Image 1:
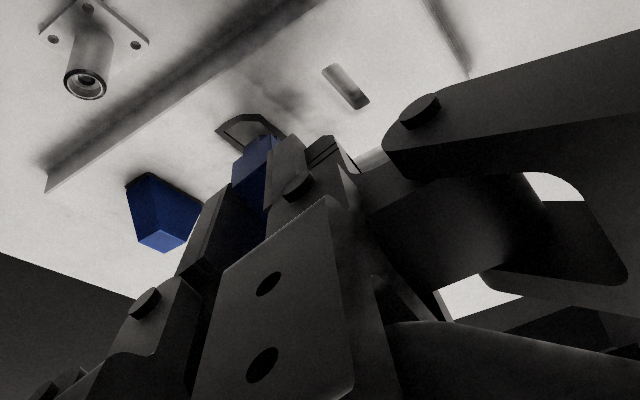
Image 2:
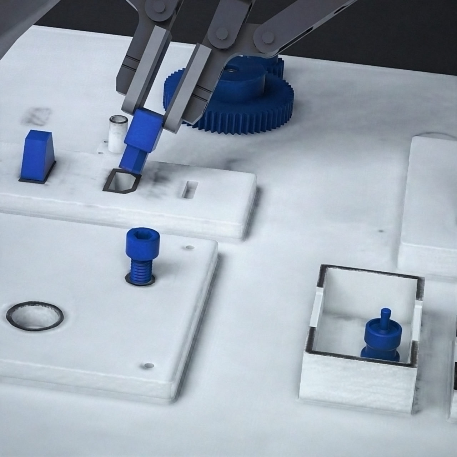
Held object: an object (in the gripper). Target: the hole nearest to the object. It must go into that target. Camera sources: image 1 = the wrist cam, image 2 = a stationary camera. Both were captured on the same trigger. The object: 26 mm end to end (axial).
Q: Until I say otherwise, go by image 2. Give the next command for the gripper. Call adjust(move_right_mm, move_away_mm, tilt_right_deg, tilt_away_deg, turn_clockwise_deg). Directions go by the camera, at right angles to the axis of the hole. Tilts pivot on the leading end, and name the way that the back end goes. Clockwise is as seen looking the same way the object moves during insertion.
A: adjust(-3.0, 3.4, -18, -19, 0)

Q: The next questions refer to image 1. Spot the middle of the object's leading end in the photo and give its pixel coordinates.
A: (277, 160)

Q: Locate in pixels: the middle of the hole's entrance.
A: (259, 141)

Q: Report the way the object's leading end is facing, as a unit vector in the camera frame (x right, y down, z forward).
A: [-0.11, -0.47, 0.88]

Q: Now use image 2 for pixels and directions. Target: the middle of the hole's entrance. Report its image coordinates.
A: (122, 181)

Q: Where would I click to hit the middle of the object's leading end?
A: (130, 169)

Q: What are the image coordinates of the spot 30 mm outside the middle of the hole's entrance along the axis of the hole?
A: (126, 116)

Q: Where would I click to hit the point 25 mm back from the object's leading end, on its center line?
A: (151, 114)

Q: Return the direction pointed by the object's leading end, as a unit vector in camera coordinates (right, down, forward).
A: [-0.37, 0.92, 0.12]

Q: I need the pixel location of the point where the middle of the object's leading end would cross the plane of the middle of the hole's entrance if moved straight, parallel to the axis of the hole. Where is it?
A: (129, 185)

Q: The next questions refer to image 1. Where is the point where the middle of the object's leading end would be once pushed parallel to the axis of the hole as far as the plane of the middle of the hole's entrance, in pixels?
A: (275, 140)
